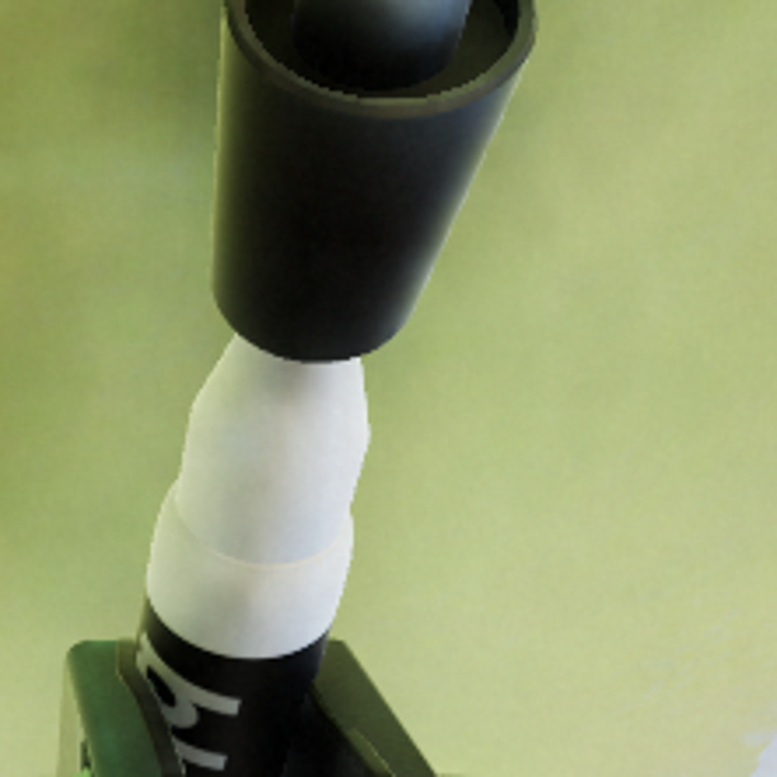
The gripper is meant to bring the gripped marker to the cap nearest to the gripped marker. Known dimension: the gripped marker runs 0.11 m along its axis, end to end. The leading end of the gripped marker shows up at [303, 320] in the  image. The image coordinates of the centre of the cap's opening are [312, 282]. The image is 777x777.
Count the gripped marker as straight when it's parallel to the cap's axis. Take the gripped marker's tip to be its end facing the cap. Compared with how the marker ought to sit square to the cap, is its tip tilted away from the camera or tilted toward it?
Away from the camera
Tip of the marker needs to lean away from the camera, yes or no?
No
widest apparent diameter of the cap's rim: 201 px
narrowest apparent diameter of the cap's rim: 149 px
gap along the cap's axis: 3.7 mm
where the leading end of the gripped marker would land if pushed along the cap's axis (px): [312, 284]
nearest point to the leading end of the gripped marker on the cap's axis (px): [304, 318]
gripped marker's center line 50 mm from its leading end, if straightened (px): [218, 664]
